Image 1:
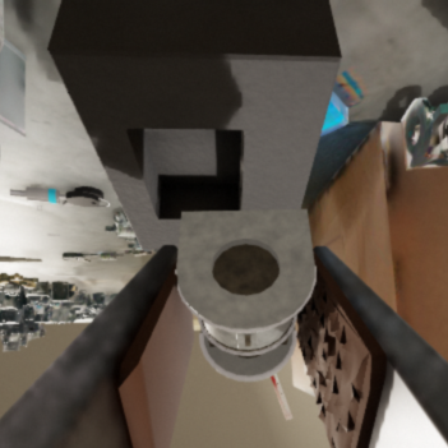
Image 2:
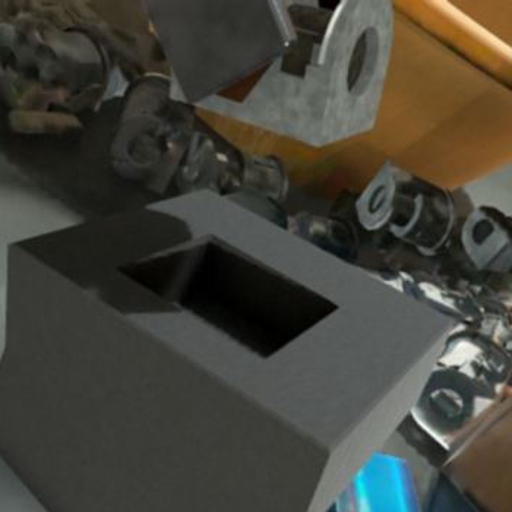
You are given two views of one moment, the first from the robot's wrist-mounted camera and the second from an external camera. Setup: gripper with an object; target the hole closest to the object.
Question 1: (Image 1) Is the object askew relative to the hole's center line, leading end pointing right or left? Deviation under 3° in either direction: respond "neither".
neither
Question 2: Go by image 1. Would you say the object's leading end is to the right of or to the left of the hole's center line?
Right
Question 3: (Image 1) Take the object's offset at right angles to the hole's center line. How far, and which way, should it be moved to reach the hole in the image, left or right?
15.5 mm left
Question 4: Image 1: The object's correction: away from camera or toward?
Away from the camera.
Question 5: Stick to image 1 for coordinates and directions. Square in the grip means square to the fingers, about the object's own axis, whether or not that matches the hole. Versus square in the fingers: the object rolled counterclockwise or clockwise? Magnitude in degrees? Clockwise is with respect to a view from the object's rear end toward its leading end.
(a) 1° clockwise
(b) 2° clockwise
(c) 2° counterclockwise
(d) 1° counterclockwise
c
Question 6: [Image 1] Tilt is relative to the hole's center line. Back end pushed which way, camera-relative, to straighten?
Away from the camera.
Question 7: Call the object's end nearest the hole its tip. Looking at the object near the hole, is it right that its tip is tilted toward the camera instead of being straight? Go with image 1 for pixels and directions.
No
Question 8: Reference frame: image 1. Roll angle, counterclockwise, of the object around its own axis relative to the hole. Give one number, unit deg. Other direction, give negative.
+3
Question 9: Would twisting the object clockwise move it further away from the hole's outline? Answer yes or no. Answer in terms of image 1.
No
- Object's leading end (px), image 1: [246, 258]
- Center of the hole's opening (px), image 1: [193, 181]
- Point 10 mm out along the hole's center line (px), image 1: [193, 205]
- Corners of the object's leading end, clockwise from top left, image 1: [181, 211], [307, 208], [291, 291], [203, 293]
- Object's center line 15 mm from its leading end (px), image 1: [247, 307]
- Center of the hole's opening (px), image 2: [233, 288]
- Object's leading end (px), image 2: [275, 113]
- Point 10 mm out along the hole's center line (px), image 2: [242, 250]
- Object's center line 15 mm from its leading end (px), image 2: [286, 42]
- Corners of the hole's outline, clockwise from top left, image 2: [114, 268], [210, 233], [341, 306], [263, 360]
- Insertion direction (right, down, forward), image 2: [-0.27, 0.81, 0.51]
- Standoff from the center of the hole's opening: 35.6 mm
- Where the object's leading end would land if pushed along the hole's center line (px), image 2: [241, 251]
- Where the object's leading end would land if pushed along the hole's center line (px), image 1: [242, 159]
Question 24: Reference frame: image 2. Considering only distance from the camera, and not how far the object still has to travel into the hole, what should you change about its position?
Move it closer to the camera
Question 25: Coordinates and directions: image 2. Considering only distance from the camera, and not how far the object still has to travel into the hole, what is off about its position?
It is too far from the camera
